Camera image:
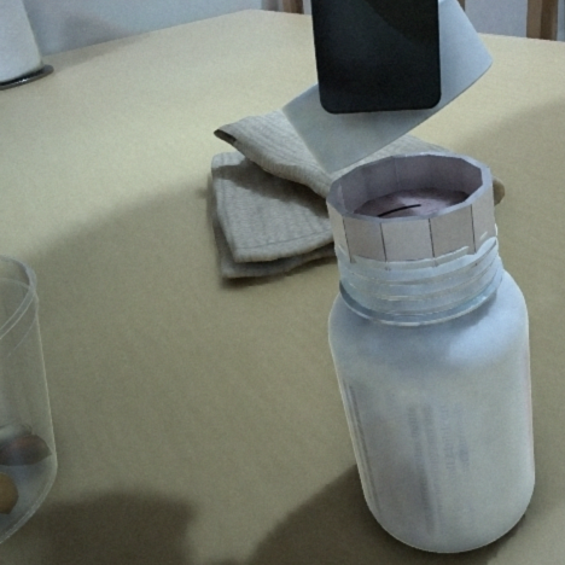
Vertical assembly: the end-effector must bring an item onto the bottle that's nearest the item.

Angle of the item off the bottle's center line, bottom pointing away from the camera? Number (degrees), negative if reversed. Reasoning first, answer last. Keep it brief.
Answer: If it were straight, the item would be seen about 72° from end-on
It's seen about 83° from end-on
Its upper end leans 83 - 72 = 11° away from the camera, so its bottom points towards the camera
So: -11
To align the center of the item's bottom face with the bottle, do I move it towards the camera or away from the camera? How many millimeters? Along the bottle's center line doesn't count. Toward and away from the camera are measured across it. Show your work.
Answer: Bottom at (406, 116), bottle at (408, 182)
Gap along the axis ≈ 15.0 mm
Pushed straight on, it lands at (414, 178)
Its miss has a component of 3.9 px away from the camera
Scale that way ≈ 1.74 px/mm
Offset = 3.9 / 1.74 = 2.2 mm
So: Towards, 2.2 mm
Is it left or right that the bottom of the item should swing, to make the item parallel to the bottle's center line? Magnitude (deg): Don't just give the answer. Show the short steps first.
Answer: Bottom at (406, 116)
10 mm back along its center line: (381, 77)
If it were straight, that would be at (400, 71)
The difference has a component of 19.9 px left
At about 4.64 px/mm, that's 19.9 / 4.64 = 4.3 mm
Its upper end leans asin(4.3 / 10) = 25° that way, so its bottom points right
So: Left, 25 degrees
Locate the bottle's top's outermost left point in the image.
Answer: (325, 194)
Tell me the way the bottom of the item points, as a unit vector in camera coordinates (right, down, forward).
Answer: [0.55, 0.80, 0.24]
